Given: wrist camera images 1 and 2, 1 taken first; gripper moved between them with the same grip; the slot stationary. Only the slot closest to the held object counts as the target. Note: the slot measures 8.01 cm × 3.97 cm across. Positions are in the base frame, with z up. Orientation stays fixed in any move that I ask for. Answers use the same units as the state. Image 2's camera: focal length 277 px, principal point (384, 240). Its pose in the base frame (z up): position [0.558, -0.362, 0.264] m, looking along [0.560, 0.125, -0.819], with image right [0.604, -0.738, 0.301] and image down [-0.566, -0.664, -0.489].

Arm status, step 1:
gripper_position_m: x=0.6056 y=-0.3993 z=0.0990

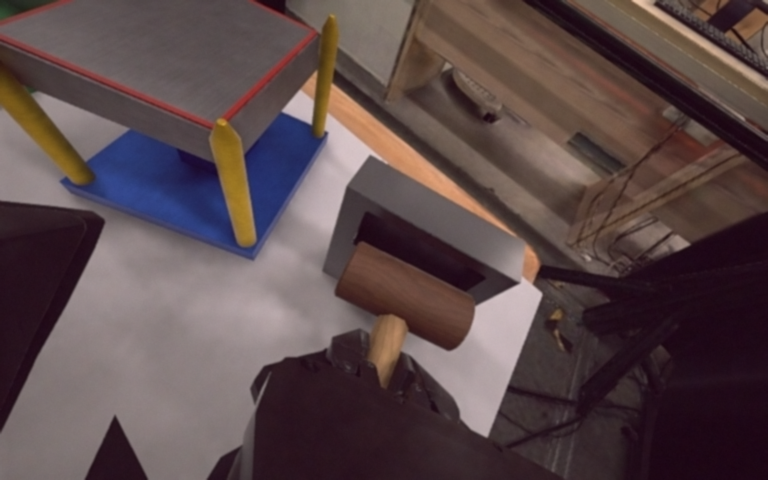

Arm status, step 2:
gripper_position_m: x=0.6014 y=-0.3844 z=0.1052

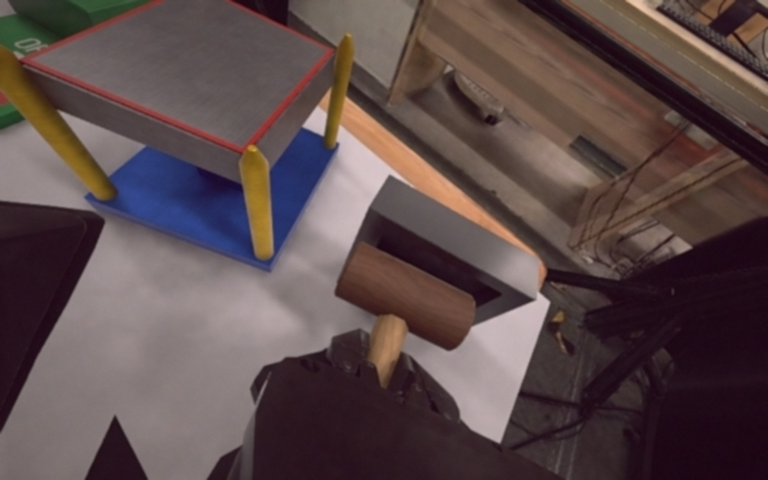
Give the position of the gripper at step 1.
x=0.6056 y=-0.3993 z=0.0990
